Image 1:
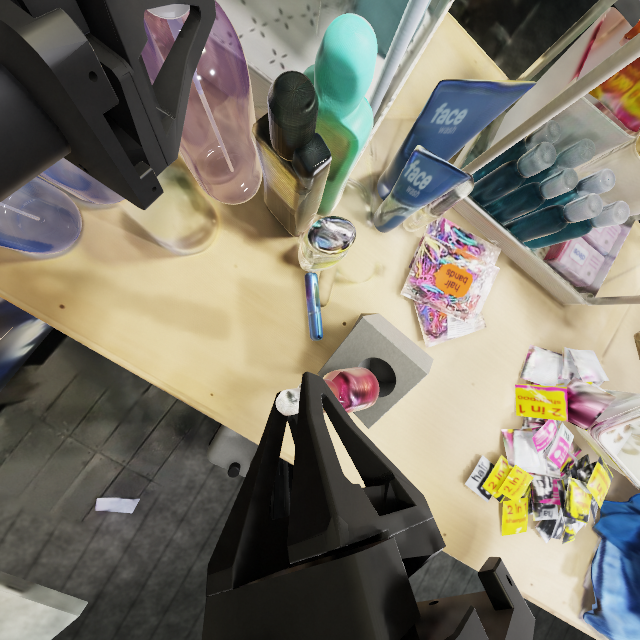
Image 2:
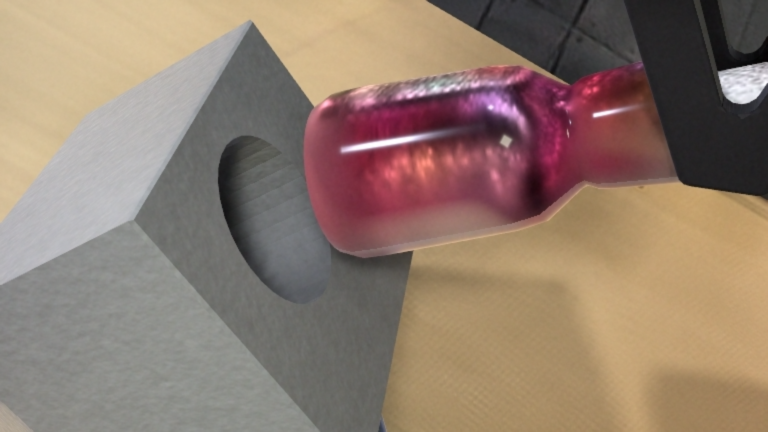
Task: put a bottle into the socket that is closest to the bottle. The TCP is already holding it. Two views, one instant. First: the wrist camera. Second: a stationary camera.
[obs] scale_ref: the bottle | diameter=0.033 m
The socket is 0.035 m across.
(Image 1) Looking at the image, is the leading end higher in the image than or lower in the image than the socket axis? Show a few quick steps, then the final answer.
Leading end at x=362, y=386, socket at x=375, y=377
Gap along the axis ≈ 9.9 mm
Pushed straight in, it lands at x=366, y=383
Its miss has a component of 7.3 px toward the bottom of the picture
Scale that way ≈ 1.11 px/mm
Offset = 7.3 / 1.11 = 6.6 mm
Answer: Lower
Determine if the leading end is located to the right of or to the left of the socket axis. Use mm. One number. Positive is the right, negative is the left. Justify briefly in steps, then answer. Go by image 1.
Leading end at x=362, y=386, socket at x=375, y=377
Gap along the axis ≈ 9.9 mm
Pushed straight in, it lands at x=366, y=383
Its miss has a component of 8.4 px to the left
Scale that way ≈ 1.13 px/mm
Offset = 8.4 / 1.13 = 7.4 mm
Answer: -7.4
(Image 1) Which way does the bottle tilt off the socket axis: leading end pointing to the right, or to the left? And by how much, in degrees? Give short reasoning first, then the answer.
Leading end at x=362, y=386
50 mm back along its center line: x=327, y=394
If it were straight, that would be at x=336, y=412
The difference has a component of 11.0 px to the left
At about 1.37 px/mm, that's 11.0 / 1.37 = 8.0 mm
Its tail end leans asin(8.0 / 50) = 9° that way, so its leading end points to the right
Answer: 9° right
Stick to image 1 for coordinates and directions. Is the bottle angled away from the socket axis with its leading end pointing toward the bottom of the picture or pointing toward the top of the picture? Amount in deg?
11° down
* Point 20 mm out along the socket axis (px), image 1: x=367, y=384
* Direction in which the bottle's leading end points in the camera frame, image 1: [0.63, 0.13, 0.76]
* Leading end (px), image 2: x=334, y=178
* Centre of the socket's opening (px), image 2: x=278, y=218
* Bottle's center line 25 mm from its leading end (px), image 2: x=454, y=157
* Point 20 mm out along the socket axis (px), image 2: x=363, y=178
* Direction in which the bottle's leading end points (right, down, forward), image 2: [-0.93, 0.15, 0.34]
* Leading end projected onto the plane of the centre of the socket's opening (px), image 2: x=294, y=197
